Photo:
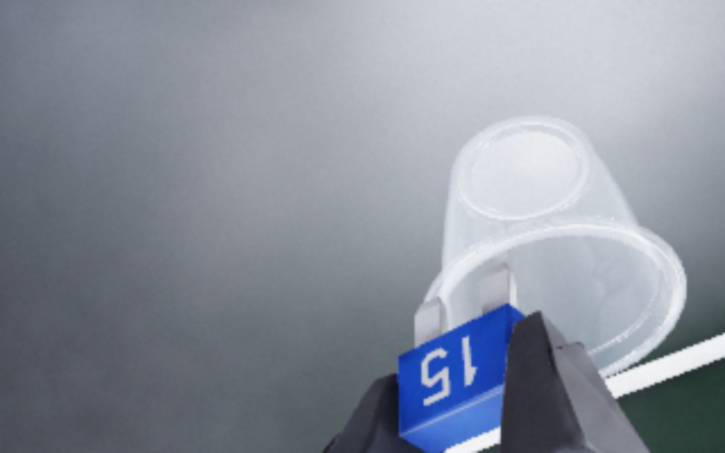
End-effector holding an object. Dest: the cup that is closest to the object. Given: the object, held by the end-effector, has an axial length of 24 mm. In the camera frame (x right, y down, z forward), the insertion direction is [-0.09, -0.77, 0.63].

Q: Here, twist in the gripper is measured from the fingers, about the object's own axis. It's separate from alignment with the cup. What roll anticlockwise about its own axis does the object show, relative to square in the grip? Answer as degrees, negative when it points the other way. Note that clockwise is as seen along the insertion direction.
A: 0
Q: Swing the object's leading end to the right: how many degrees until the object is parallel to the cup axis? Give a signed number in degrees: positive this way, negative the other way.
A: -4
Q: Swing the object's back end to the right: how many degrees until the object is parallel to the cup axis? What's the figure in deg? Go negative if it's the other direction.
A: 4
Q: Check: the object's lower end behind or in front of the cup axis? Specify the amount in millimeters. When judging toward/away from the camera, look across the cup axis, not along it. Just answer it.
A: 20.0 mm in front
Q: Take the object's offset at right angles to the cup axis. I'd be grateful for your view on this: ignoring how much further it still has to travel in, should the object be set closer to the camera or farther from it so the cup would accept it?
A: farther
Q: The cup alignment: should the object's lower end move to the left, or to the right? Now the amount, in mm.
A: 13.1 mm right
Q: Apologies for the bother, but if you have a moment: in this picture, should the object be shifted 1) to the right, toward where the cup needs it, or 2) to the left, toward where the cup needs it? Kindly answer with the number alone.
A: 1
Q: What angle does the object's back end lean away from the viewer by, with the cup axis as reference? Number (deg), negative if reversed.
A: 2
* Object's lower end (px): (462, 283)
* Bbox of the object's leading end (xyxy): [416, 257, 510, 307]
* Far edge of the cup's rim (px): (563, 381)
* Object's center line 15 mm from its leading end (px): (468, 368)
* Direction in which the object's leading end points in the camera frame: [-0.03, -0.80, 0.60]
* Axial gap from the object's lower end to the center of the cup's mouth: 6.6 mm
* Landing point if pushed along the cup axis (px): (457, 250)
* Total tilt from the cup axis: 4°
